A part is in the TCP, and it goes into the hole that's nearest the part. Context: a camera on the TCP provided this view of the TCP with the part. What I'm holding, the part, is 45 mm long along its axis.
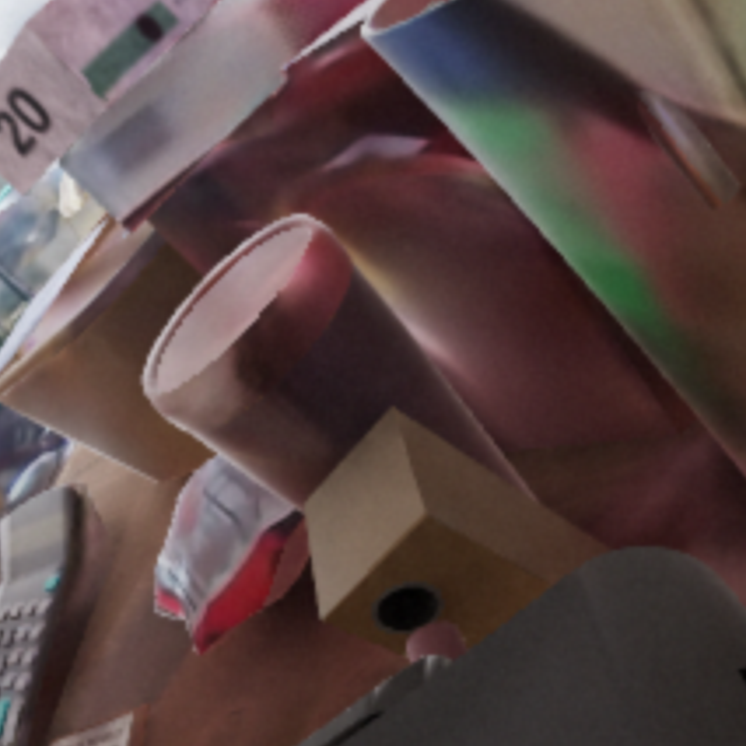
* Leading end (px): [432, 640]
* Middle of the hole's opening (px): [407, 609]
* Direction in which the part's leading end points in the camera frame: [-0.41, -0.59, 0.69]
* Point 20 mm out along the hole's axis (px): [431, 693]
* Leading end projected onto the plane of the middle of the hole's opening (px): [420, 598]
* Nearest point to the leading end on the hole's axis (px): [419, 651]

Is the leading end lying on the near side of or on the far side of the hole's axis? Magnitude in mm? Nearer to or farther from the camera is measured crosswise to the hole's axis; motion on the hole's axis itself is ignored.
Near side, 1.8 mm
